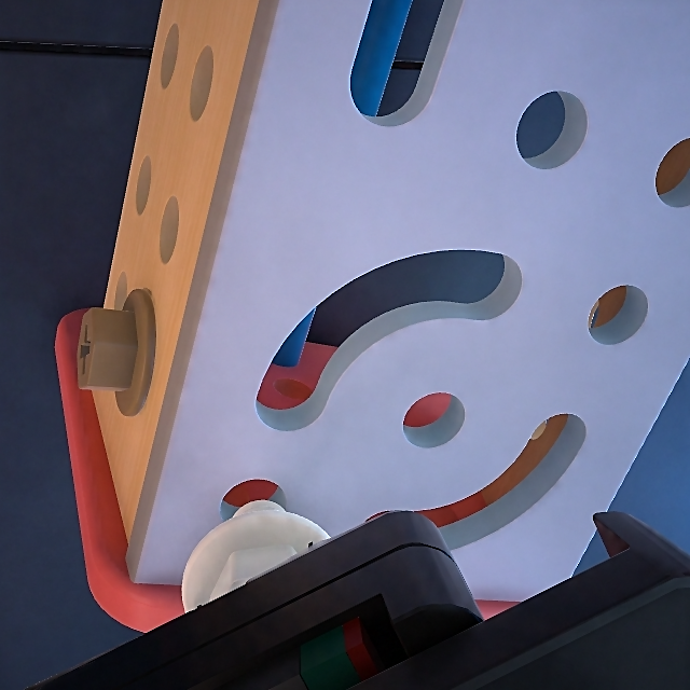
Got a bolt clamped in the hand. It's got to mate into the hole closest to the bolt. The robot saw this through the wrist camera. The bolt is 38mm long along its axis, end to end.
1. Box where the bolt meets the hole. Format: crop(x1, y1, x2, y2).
crop(190, 450, 380, 640)
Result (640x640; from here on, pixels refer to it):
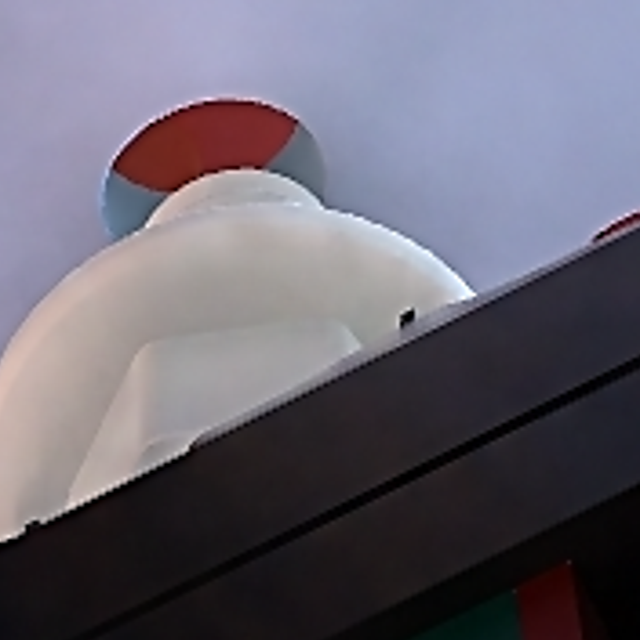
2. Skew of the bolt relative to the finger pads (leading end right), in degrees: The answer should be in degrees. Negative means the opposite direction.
0
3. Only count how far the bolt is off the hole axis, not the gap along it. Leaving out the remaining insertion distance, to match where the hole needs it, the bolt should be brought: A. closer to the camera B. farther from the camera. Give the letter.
A
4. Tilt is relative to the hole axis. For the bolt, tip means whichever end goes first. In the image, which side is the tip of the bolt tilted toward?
Right
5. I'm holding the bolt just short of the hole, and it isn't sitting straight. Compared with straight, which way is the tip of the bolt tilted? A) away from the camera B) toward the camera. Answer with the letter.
A
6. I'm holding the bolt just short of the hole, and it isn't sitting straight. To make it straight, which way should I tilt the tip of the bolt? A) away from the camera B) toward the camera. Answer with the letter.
B
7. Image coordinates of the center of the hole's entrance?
(215, 190)
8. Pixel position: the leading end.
(239, 245)
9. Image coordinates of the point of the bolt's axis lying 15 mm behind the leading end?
(249, 356)
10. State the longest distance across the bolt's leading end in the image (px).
187
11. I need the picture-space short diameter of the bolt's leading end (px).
165
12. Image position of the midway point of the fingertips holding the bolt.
(269, 527)
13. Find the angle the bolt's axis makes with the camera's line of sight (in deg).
28
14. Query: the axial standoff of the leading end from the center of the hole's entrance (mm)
2.0
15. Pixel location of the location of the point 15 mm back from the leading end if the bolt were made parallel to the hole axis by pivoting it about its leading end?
(275, 397)
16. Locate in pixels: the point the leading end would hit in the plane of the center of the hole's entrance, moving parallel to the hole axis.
(234, 226)
